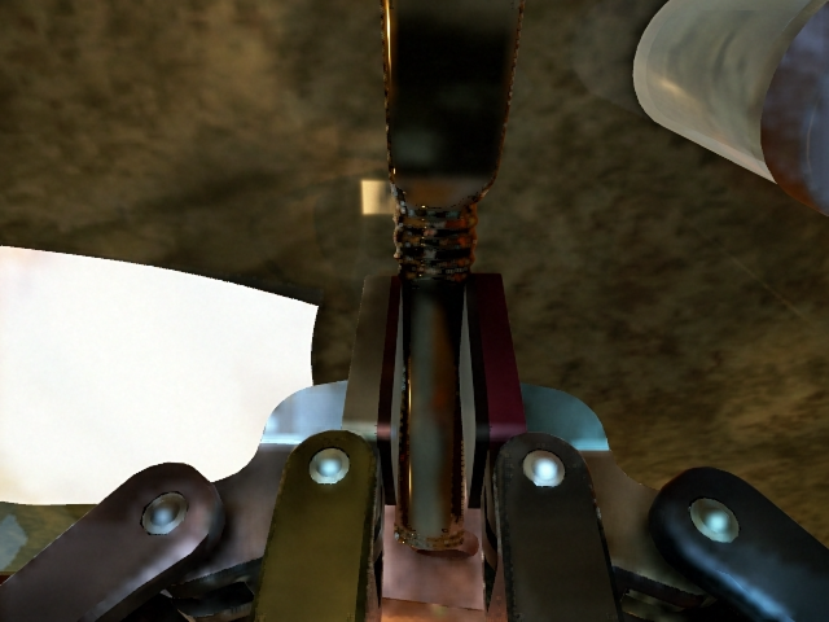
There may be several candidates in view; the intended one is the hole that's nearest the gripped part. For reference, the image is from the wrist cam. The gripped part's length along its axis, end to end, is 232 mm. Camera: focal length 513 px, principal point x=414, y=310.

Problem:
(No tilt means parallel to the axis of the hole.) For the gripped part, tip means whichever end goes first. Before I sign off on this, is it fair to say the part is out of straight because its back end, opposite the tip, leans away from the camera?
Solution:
Yes

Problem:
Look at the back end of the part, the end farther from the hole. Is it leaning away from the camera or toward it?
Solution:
Away

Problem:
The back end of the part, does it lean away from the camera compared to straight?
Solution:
Yes

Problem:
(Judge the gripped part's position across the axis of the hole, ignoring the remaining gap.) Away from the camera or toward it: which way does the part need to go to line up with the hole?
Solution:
away

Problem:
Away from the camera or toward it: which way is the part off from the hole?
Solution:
toward

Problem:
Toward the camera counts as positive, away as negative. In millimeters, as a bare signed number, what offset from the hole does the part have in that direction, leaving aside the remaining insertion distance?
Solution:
2.3

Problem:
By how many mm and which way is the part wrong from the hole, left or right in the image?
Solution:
4.6 mm left
